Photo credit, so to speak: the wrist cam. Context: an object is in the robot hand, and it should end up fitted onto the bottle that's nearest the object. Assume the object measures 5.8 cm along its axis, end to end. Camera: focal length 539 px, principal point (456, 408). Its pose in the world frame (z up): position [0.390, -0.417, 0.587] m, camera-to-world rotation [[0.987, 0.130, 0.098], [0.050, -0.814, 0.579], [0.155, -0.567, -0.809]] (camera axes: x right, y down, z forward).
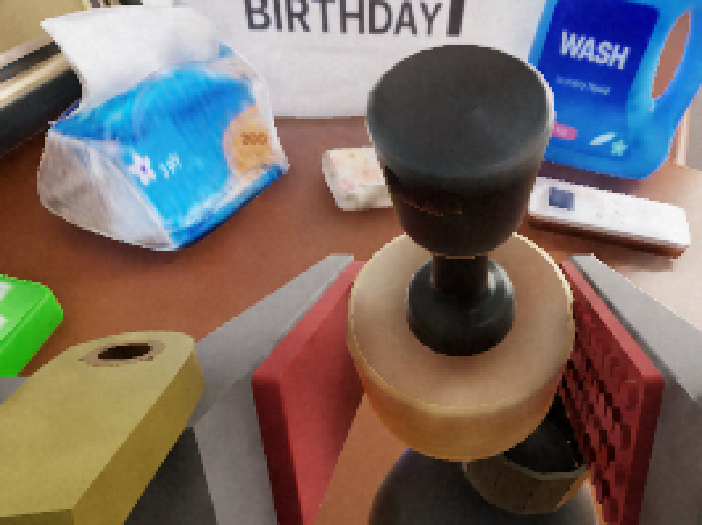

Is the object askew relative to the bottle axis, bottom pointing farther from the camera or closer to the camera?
farther

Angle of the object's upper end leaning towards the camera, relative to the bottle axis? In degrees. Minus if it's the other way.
13.9

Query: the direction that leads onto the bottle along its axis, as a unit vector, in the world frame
[0.00, 0.00, -1.00]

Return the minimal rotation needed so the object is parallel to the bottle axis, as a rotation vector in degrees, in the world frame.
[-12, 9, 0]

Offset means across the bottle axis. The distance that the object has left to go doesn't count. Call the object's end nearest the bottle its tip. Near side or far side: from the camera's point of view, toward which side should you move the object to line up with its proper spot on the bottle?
Far side

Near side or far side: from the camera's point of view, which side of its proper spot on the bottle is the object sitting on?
Near side

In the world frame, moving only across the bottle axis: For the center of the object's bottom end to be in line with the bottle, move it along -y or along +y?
+y

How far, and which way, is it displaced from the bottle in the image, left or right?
19 mm left

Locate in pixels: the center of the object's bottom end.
(460, 372)

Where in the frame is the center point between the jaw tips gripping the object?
(460, 316)

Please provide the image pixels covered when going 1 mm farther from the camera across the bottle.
3.5

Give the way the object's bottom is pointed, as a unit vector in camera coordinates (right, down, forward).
[0.01, 0.40, 0.92]

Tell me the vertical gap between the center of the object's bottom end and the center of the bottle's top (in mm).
15 mm

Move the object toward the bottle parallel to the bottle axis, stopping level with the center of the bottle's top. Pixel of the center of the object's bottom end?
(449, 415)

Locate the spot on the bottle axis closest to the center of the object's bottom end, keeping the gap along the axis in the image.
(562, 376)

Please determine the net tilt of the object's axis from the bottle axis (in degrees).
14.7°
